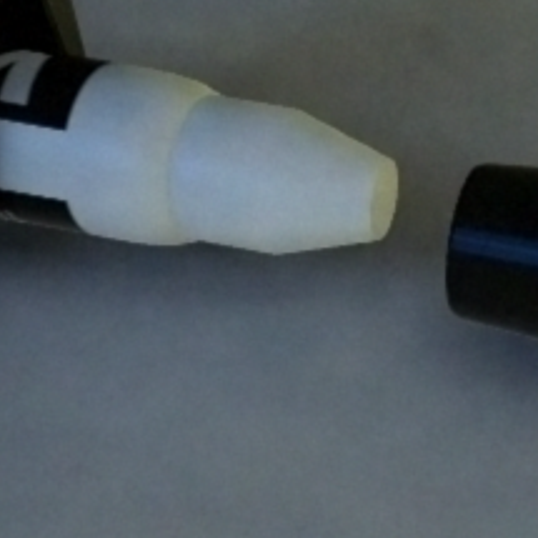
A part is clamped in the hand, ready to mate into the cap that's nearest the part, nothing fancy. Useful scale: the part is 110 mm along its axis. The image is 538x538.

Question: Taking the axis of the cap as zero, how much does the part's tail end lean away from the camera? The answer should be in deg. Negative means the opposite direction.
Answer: -0.8
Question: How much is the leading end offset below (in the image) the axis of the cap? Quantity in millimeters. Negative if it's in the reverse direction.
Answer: -2.5
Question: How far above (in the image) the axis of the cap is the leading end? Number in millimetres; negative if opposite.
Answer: 2.5
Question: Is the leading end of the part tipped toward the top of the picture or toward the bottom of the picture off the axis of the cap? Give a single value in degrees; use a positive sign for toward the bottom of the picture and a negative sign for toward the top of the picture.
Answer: 0.7
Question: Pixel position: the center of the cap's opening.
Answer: (472, 241)
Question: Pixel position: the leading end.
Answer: (384, 199)
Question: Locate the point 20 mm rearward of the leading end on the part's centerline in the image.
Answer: (190, 164)
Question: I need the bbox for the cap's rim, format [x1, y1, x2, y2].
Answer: [448, 166, 493, 315]
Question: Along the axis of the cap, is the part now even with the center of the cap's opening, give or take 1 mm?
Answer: No
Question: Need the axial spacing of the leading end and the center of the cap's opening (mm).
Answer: 9.4
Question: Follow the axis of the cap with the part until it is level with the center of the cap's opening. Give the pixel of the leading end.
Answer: (476, 215)
